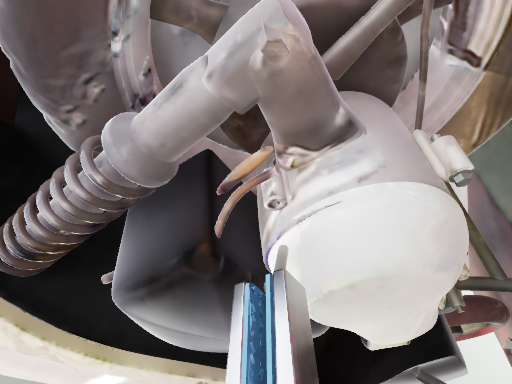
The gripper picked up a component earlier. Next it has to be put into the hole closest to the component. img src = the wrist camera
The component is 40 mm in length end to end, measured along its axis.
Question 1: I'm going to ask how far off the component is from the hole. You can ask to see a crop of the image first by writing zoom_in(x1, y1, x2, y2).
zoom_in(240, 160, 360, 280)
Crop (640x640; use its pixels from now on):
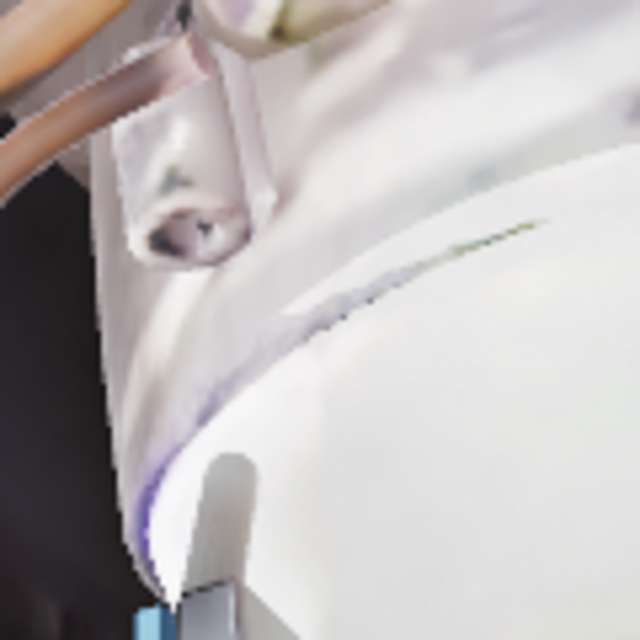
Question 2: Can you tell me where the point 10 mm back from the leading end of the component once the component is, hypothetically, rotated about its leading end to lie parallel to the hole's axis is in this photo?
(246, 560)
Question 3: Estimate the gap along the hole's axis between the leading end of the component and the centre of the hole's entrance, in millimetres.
30.1
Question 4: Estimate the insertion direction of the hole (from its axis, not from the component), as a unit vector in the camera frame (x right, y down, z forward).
[-0.09, -0.79, 0.60]
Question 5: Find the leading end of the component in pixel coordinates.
(232, 472)
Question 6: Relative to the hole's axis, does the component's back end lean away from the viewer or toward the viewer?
toward
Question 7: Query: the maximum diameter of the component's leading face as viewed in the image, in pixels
57
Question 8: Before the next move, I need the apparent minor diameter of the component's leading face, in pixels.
47
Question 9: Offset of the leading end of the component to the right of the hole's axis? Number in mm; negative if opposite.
0.5
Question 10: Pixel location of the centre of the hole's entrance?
(191, 238)
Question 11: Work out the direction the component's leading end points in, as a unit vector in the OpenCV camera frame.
[0.18, -0.37, 0.91]
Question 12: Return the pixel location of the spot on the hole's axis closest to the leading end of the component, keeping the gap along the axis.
(227, 470)
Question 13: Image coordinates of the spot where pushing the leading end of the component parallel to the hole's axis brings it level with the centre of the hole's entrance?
(196, 241)
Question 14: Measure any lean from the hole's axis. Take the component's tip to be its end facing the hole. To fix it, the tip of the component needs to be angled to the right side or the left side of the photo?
It needs to be angled to the left side.
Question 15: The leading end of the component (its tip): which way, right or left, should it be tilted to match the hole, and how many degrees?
Left, 10.3°
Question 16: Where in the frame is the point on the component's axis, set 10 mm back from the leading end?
(223, 525)
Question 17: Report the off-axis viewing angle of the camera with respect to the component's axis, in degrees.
32.8
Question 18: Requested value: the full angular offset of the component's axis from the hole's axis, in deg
34.3
